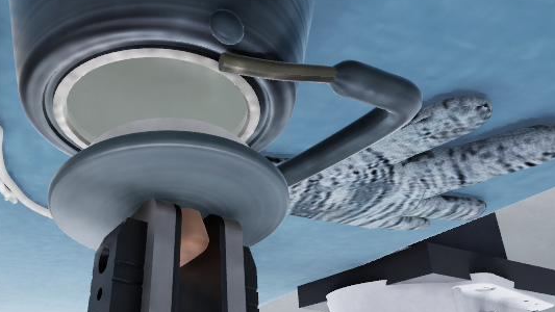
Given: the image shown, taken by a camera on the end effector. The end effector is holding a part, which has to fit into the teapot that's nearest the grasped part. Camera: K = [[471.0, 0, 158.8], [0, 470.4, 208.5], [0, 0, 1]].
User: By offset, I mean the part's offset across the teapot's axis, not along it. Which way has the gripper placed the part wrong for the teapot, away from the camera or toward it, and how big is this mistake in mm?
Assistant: Toward the camera, 2 mm.
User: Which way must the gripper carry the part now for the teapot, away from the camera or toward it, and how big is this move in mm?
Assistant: Away from the camera, 2 mm.
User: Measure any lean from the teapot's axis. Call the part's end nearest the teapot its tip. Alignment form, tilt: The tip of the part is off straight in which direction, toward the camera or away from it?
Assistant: The tip is off straight by 7° away from the camera.
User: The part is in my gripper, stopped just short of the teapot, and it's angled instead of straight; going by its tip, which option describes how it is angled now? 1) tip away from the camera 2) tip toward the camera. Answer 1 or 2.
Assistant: 1
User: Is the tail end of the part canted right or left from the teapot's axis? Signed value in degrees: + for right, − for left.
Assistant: 1
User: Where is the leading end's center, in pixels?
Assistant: [168, 175]
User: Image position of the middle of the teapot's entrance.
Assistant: [156, 120]
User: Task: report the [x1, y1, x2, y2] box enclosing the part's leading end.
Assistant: [78, 116, 257, 218]
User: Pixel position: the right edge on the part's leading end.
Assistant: [256, 177]
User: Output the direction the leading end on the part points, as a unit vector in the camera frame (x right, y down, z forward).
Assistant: [0.01, -0.86, 0.50]
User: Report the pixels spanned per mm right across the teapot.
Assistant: 3.4
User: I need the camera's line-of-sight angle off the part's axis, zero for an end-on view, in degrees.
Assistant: 56 deg
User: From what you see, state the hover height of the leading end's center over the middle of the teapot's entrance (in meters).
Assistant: 0.019 m
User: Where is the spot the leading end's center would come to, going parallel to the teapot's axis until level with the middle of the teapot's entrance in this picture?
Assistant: [169, 117]
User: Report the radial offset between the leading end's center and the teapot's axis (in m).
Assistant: 0.004 m
